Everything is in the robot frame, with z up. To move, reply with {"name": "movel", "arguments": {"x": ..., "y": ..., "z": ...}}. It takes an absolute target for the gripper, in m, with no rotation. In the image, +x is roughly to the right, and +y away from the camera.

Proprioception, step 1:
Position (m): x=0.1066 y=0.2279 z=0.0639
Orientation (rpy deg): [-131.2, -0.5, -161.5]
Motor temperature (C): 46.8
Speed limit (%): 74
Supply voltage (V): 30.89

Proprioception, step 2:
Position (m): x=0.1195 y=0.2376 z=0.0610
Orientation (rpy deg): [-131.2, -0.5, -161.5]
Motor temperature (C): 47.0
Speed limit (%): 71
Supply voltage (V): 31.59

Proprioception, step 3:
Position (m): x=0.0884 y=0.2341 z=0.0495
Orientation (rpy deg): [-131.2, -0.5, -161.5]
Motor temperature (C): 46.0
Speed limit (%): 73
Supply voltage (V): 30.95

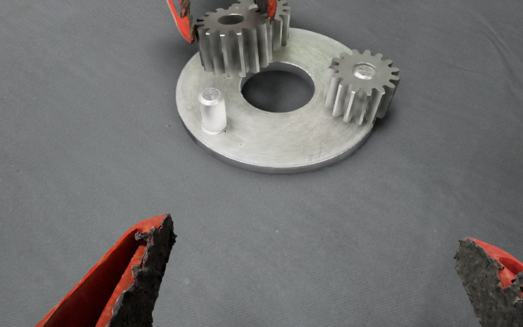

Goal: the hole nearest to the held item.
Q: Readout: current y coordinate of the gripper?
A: 0.2341
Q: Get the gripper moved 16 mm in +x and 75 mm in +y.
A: {"name": "movel", "arguments": {"x": 0.1044, "y": 0.3091, "z": 0.0495}}
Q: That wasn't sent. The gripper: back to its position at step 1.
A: {"name": "movel", "arguments": {"x": 0.1066, "y": 0.2279, "z": 0.0639}}
